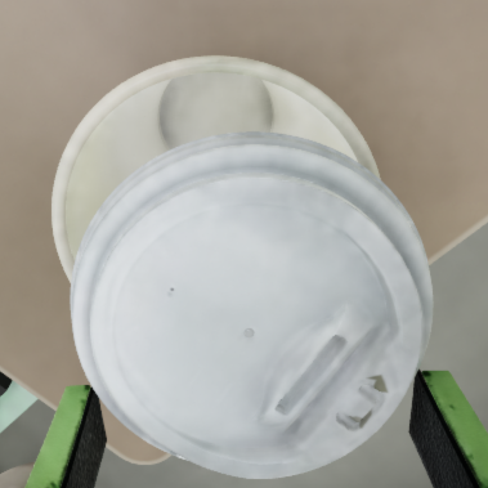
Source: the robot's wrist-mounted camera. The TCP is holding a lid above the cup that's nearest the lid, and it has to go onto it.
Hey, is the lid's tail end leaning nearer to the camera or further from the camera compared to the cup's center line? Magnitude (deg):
Nearer, 5°

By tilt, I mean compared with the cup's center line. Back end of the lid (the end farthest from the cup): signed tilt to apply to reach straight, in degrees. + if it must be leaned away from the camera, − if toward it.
5°

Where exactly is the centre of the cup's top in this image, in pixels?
[215, 234]

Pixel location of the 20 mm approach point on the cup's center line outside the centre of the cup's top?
[216, 267]

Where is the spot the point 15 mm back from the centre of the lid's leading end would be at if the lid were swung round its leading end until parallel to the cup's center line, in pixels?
[249, 347]

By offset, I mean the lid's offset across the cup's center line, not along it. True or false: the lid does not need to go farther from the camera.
True

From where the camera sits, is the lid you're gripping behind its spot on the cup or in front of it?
Behind

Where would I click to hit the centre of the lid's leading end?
[246, 314]

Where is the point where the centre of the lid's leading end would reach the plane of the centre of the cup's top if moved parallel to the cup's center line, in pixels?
[244, 290]

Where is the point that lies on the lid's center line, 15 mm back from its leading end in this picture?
[249, 342]

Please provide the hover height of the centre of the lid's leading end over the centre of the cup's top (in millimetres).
12.9 mm
